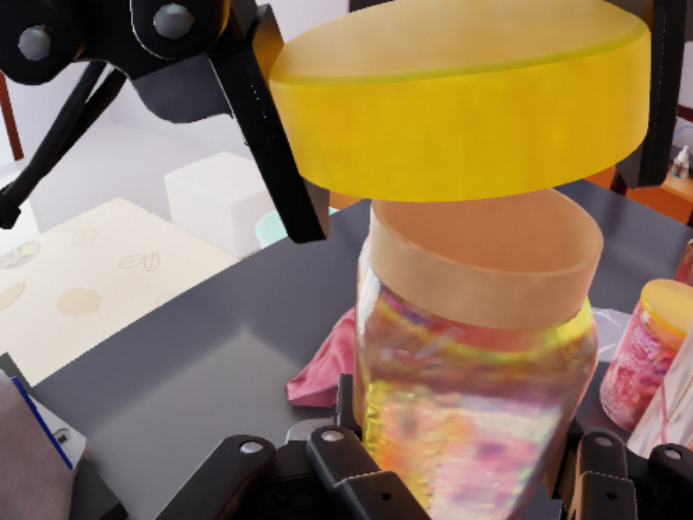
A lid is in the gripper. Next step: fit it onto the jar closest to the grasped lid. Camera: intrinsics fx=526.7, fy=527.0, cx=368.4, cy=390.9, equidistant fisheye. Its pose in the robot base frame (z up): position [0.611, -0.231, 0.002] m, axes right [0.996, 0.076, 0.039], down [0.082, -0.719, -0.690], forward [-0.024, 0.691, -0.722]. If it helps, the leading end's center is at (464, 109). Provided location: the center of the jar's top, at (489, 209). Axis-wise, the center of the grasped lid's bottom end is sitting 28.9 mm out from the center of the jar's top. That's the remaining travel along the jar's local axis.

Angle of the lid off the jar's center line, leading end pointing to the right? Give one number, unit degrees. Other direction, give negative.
14
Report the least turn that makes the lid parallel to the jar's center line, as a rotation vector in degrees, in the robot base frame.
[-6, 15, 0]
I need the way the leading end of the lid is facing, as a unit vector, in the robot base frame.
[0.26, 0.10, -0.96]
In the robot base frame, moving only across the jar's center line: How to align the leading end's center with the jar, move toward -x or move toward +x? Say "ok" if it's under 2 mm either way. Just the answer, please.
+x
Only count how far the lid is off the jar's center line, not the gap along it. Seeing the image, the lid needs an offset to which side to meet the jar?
The right
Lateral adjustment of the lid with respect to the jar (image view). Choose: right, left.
Right
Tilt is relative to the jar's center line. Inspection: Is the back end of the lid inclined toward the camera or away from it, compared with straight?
The back end is inclined 8° toward the camera.
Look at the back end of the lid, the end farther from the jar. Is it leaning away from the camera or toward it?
Toward it
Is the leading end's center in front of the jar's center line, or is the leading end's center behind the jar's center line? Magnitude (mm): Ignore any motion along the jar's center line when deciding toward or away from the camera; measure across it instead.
In front, 24 mm
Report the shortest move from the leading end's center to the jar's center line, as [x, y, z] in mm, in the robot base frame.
[11.3, 22.6, 0.0]
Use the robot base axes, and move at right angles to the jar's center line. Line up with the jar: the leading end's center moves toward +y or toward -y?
+y
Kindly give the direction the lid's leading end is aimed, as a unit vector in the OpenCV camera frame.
[0.22, 0.61, 0.76]
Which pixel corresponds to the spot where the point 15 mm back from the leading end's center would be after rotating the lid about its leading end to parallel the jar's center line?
(475, 21)
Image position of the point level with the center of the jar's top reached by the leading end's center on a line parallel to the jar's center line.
(445, 255)
